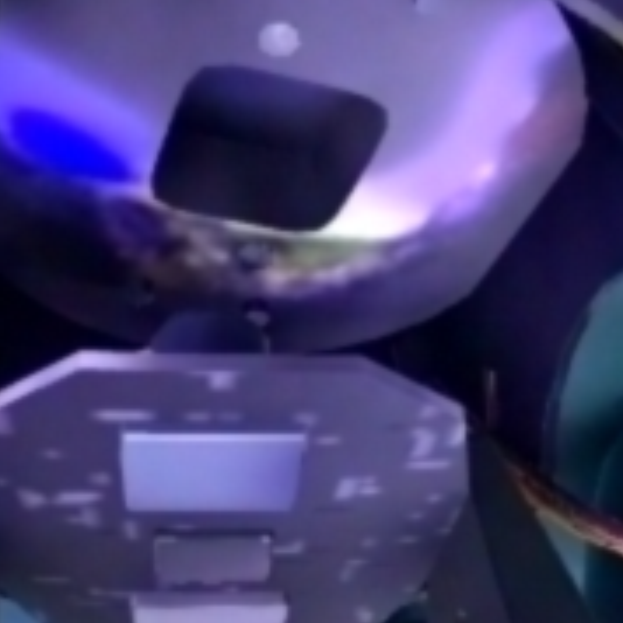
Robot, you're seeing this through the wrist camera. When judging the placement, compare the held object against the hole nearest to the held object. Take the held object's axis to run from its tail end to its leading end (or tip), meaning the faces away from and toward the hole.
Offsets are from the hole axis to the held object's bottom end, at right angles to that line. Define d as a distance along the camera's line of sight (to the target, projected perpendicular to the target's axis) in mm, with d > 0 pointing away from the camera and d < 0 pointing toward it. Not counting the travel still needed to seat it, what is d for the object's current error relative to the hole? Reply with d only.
12.6
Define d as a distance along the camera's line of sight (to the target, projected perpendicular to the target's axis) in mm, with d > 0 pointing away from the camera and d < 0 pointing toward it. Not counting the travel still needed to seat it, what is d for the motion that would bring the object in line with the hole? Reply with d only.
-12.6
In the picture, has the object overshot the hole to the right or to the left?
It has overshot to the left.
